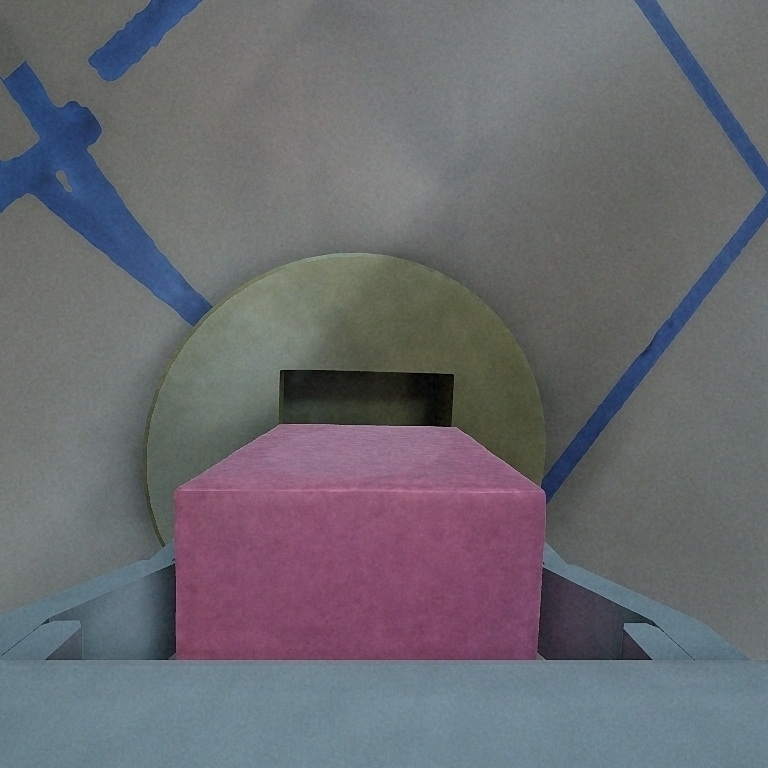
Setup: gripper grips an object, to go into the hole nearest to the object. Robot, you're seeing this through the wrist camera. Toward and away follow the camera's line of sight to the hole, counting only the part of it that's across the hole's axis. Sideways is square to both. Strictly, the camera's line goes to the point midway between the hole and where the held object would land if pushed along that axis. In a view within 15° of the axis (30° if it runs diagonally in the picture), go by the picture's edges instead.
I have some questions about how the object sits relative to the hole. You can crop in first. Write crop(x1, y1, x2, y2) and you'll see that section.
crop(140, 340, 560, 760)
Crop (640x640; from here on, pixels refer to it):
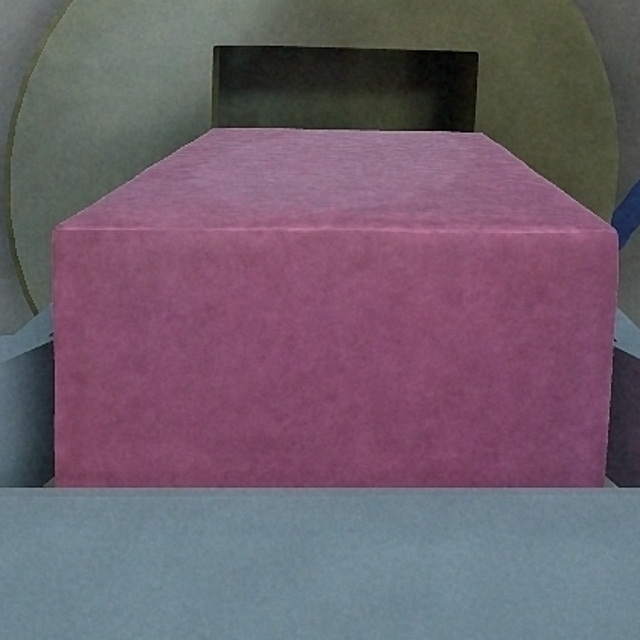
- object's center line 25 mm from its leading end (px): (340, 326)
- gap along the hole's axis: 7 mm
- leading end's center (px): (344, 262)
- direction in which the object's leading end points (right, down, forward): [-0.03, -0.05, 1.00]
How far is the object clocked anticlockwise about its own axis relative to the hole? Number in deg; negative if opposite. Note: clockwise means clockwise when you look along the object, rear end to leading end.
0.5
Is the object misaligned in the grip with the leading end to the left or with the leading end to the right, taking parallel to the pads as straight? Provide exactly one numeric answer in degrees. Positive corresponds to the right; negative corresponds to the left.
0.3
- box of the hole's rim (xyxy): [206, 43, 478, 320]
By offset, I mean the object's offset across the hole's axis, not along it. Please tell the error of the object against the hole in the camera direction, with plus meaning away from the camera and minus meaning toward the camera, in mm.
+14 mm
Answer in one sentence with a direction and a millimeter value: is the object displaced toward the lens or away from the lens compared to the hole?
It is displaced 14 mm away from the lens.
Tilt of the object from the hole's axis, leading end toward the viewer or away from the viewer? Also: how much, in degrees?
4.2 deg away
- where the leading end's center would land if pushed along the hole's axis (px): (339, 248)
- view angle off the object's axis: 23.9 deg
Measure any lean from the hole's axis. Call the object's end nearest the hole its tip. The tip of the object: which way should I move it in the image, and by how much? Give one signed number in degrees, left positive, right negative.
8.6°
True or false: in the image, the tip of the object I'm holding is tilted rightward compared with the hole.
True
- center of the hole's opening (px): (347, 181)
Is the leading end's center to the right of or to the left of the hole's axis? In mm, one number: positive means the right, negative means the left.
-8
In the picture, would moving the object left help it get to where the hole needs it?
No
